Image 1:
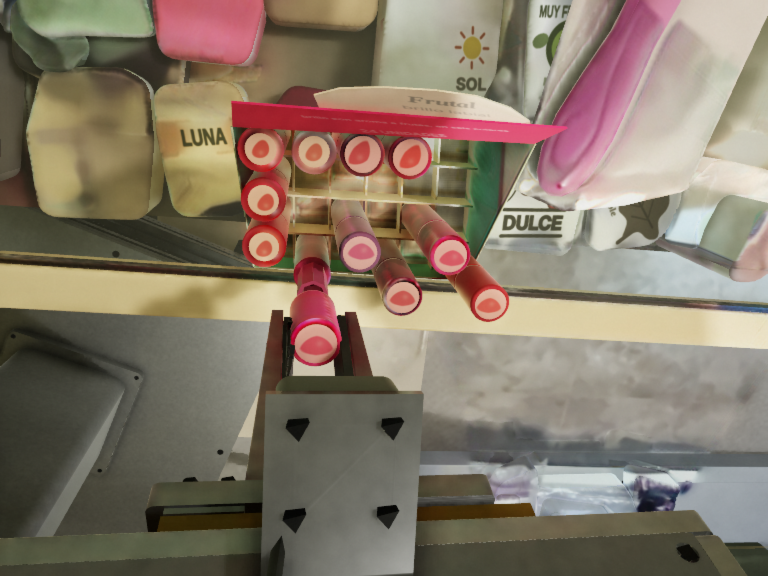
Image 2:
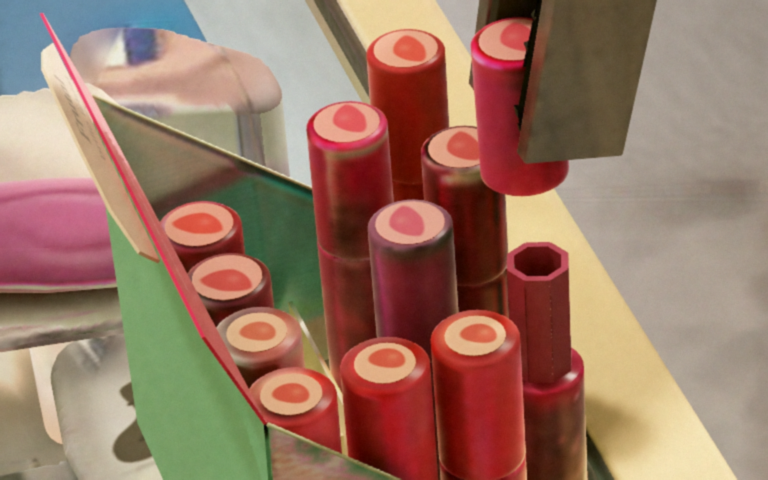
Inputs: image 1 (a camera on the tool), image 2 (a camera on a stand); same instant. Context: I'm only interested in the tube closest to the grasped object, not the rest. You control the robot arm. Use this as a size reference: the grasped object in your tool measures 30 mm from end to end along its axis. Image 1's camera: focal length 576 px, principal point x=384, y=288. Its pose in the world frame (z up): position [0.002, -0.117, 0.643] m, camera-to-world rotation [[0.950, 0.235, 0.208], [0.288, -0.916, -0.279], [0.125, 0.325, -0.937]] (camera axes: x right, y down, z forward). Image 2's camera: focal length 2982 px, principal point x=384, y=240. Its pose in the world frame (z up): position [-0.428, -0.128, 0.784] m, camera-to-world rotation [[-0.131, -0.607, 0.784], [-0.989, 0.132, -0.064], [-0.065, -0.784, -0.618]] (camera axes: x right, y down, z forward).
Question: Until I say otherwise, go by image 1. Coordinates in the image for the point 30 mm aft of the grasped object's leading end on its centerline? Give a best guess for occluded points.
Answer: x=316, y=343
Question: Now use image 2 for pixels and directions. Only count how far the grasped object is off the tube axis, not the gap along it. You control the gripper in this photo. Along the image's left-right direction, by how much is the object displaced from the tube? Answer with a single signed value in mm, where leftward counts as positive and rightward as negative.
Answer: +1.7 mm
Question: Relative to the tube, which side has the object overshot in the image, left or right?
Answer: Left
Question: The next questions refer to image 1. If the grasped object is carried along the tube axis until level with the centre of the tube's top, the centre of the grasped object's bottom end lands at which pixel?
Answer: x=312, y=290
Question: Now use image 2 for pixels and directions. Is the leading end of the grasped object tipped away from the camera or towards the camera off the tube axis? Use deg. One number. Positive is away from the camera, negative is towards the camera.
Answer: -1
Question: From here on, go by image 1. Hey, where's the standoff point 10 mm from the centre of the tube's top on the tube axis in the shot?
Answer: x=313, y=304
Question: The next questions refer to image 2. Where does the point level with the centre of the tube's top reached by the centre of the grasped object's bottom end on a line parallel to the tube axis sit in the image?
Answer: x=528, y=264
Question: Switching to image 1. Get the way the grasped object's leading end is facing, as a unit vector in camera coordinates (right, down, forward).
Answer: [-0.15, -0.32, 0.94]
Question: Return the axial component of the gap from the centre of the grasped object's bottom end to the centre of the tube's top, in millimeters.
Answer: 22.9 mm
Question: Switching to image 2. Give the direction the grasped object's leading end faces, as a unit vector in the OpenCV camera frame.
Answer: [0.08, 0.80, 0.60]
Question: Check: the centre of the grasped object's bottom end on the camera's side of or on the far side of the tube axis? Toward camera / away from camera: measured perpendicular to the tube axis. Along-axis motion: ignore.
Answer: Camera's side
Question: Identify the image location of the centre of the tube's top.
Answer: x=537, y=260
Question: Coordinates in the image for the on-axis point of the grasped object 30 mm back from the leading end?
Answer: x=515, y=40
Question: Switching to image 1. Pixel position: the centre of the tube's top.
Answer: x=312, y=295
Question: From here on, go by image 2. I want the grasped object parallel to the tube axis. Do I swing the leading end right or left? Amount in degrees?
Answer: Left, 1 deg
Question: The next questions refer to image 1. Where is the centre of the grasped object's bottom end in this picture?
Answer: x=312, y=311
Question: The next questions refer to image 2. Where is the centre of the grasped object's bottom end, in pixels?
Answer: x=524, y=171
